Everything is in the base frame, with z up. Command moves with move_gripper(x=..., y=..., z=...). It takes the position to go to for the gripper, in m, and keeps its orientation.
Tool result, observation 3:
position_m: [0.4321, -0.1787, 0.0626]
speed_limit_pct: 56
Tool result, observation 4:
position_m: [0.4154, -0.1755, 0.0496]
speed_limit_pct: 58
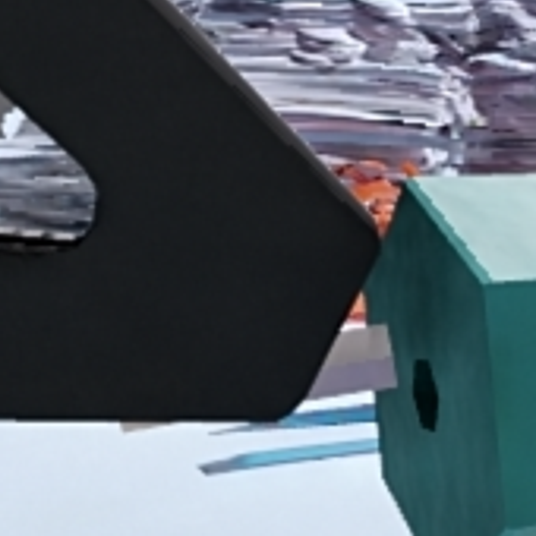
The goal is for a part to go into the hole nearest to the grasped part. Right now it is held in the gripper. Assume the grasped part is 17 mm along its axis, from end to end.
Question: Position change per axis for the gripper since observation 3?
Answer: [-0.0167, 0.0032, -0.0130]
